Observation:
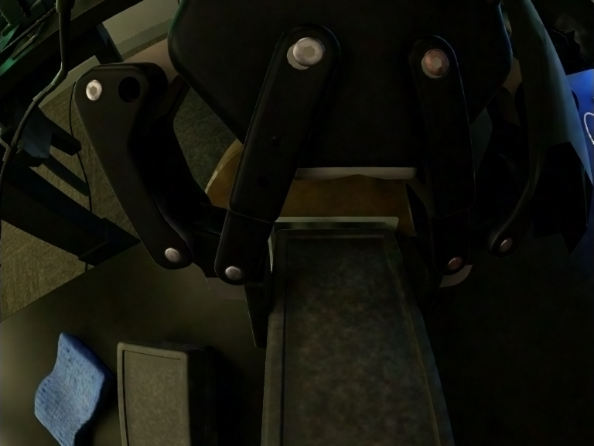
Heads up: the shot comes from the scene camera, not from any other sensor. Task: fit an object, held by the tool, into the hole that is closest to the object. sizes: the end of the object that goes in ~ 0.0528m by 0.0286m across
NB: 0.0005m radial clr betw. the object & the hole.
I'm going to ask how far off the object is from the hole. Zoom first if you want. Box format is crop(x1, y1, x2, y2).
crop(150, 136, 460, 446)
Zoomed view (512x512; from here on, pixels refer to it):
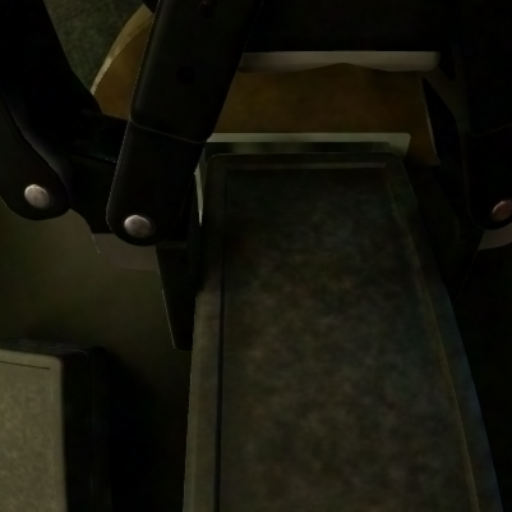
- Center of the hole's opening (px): (293, 181)
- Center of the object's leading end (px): (302, 187)
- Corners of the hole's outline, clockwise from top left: (196, 142), (391, 141), (373, 213), (204, 216)
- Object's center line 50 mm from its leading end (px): (322, 348)
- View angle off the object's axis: 45°
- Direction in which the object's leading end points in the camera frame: [0.00, -0.63, 0.78]
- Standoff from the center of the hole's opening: 3.2 mm
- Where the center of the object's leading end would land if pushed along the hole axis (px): (301, 180)
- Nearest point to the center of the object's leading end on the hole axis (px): (294, 189)

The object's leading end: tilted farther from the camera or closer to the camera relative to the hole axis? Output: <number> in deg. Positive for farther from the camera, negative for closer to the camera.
0

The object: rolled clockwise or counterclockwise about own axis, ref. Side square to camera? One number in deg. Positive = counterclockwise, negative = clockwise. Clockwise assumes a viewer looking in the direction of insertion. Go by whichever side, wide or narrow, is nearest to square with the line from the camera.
-10

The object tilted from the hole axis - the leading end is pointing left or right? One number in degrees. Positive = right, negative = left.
-1

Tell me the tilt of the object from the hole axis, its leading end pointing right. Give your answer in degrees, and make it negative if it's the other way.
-1
